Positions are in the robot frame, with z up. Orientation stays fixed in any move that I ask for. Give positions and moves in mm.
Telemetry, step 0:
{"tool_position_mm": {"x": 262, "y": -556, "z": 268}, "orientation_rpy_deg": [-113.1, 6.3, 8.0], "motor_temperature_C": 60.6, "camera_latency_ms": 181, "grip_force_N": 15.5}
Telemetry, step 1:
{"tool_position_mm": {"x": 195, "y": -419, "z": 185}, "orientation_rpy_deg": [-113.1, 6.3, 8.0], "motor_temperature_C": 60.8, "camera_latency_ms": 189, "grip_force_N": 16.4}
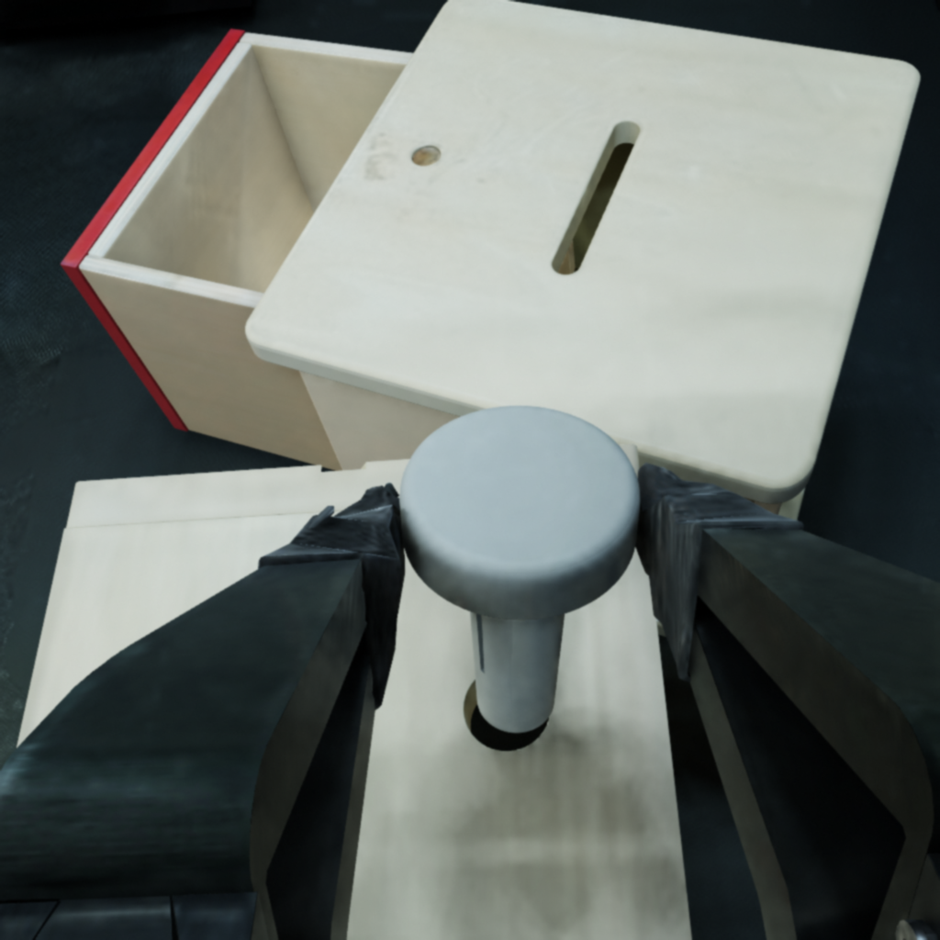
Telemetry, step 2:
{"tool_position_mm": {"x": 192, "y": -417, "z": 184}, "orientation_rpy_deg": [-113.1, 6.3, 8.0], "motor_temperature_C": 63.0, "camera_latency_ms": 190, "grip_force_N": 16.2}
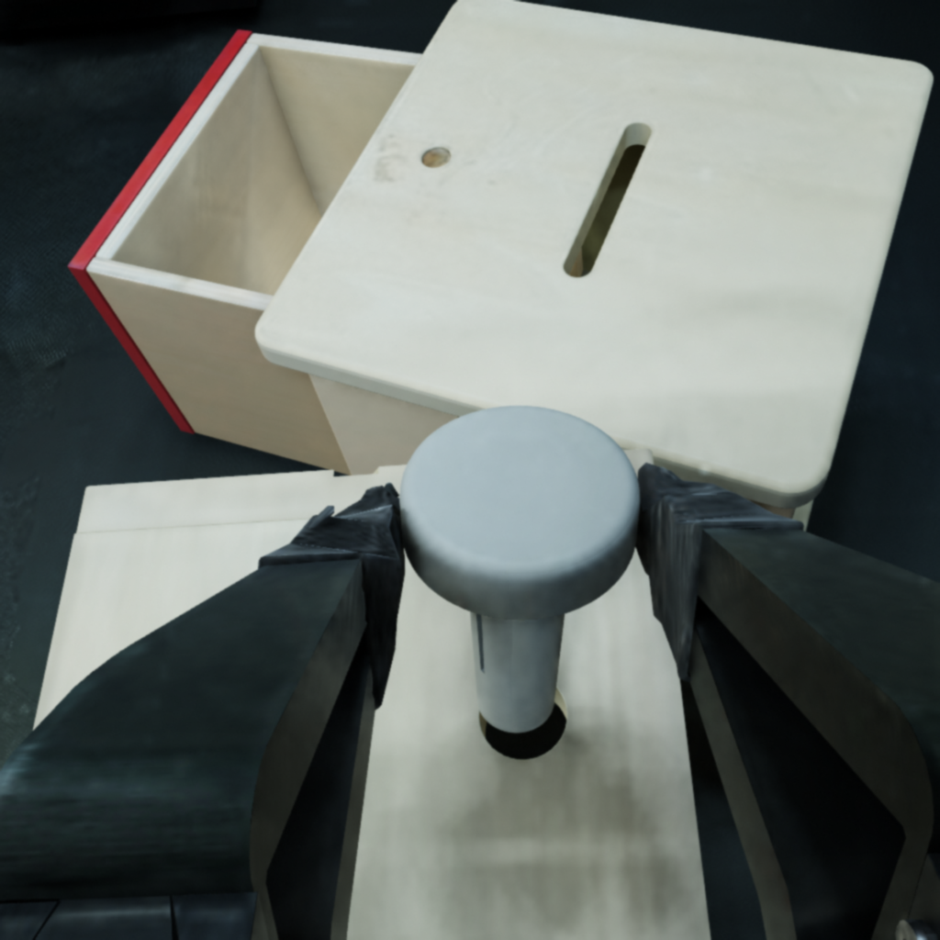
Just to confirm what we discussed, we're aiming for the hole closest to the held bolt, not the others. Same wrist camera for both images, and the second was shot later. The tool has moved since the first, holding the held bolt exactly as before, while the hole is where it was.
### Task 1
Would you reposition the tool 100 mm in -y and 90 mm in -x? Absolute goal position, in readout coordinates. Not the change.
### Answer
{"x": 102, "y": -517, "z": 184}
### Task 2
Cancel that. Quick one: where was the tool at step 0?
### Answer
{"x": 262, "y": -556, "z": 268}
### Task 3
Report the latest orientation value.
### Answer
[-113.1, 6.3, 8.0]
